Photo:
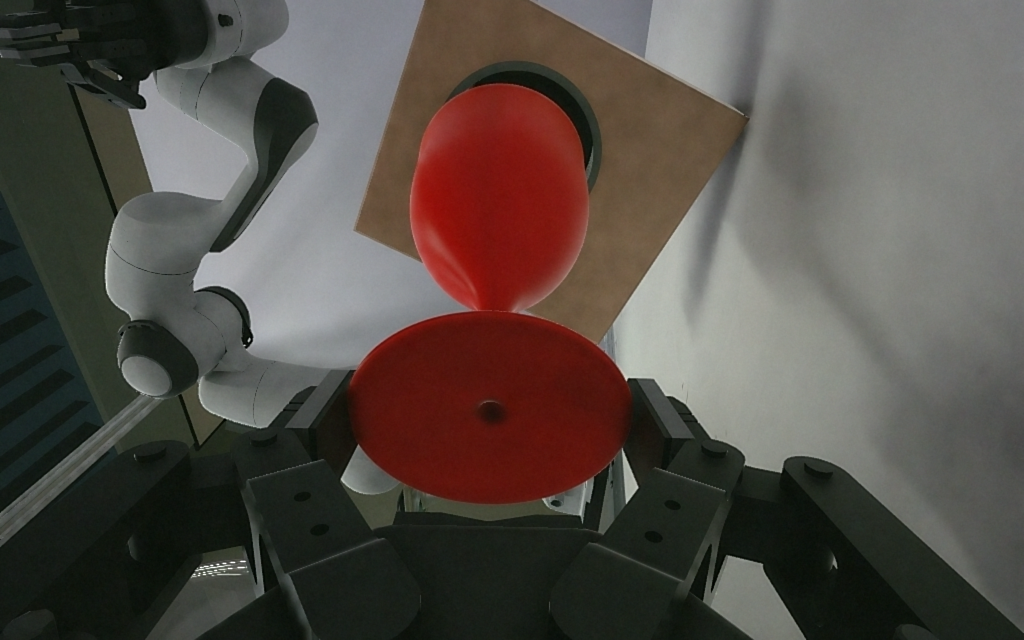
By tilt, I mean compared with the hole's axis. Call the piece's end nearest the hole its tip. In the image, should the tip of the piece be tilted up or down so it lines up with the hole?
down
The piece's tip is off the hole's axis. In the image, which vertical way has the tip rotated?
Up
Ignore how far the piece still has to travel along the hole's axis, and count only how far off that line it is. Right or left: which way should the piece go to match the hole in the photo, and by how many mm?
Right, 4 mm
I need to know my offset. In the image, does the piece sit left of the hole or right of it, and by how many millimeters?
Left of it, 4 mm
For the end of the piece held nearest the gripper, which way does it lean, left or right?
right
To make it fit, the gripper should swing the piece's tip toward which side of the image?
Right
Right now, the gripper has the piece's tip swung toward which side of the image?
Left
